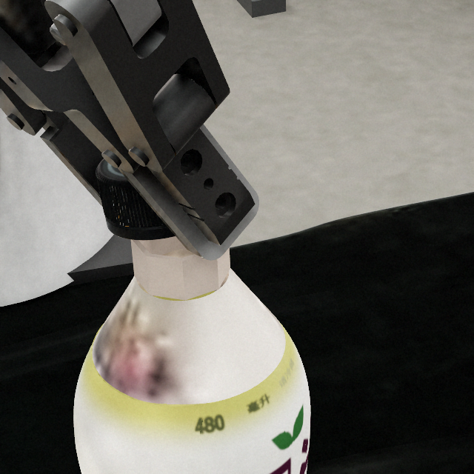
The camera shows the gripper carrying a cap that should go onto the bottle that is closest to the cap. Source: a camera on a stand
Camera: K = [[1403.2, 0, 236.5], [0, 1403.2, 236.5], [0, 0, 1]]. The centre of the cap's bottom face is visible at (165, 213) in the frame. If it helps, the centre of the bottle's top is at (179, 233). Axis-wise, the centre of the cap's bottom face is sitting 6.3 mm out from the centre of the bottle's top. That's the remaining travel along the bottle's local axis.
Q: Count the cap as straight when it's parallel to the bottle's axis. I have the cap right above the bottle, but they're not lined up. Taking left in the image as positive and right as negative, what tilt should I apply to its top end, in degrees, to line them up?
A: -6.7°
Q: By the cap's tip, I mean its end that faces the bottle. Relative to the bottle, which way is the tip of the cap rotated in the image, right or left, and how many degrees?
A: Right, 6.7 degrees
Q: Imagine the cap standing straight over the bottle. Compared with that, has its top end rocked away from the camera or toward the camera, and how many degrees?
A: Away from the camera, 8.3 degrees.
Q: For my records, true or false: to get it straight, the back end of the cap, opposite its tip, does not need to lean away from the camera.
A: True
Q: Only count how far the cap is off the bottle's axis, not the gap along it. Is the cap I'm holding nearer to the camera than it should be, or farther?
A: It's farther than it should be.
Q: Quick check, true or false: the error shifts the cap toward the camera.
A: False
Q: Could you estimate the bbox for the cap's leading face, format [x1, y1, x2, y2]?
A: [107, 187, 224, 240]
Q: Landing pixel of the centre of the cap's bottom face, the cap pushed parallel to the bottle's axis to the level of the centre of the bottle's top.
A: (167, 232)
